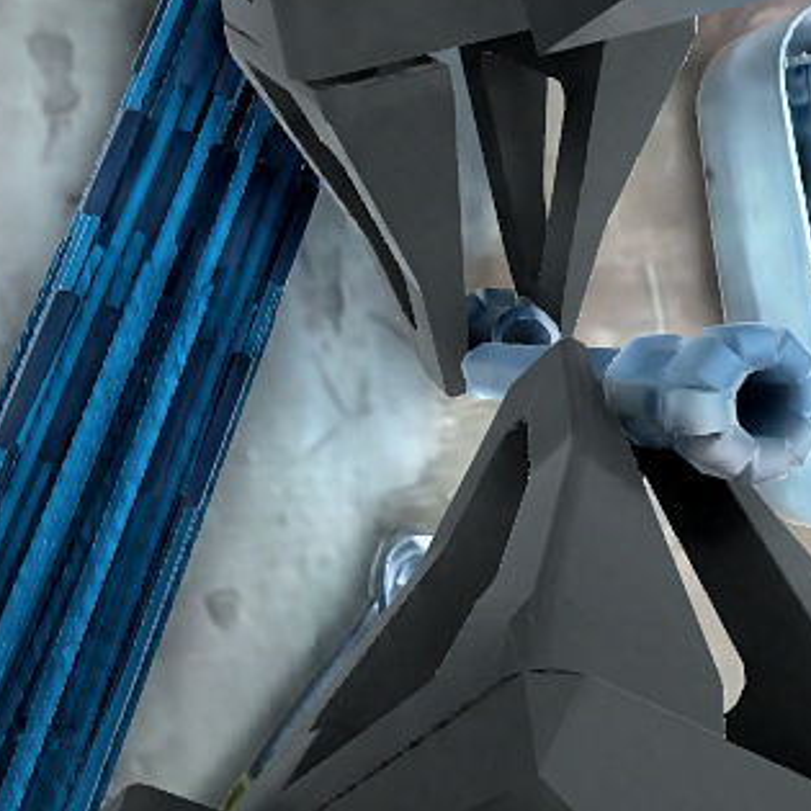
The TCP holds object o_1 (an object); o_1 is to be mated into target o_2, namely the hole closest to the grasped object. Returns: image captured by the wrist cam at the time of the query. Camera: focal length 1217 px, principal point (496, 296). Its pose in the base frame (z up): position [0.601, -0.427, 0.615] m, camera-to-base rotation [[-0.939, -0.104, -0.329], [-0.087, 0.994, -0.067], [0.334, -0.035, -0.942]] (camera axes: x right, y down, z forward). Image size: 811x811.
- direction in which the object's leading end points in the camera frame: [-0.33, 0.02, 0.94]
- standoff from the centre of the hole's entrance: 1.4 mm
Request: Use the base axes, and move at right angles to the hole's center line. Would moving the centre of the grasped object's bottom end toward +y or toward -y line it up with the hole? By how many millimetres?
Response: -y, 5.1 mm
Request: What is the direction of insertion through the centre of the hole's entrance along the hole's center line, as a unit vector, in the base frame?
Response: [0.00, 0.00, -1.00]
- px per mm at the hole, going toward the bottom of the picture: 5.3
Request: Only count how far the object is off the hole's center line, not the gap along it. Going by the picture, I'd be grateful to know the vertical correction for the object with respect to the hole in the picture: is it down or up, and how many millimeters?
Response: Up, 4.6 mm
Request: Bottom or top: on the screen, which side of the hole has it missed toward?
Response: bottom
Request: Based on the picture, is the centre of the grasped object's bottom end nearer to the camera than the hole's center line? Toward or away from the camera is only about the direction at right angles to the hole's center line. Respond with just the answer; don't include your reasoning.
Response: yes
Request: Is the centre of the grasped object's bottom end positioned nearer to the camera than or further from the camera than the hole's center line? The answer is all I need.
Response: nearer
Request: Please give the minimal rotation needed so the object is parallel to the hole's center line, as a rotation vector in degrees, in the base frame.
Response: [1, 0, 0]
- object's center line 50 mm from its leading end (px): (585, 379)
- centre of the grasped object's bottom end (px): (479, 367)
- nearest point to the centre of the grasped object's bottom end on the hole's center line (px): (528, 344)
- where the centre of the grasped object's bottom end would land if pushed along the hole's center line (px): (476, 367)
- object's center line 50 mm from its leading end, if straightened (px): (587, 374)
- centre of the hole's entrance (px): (526, 344)
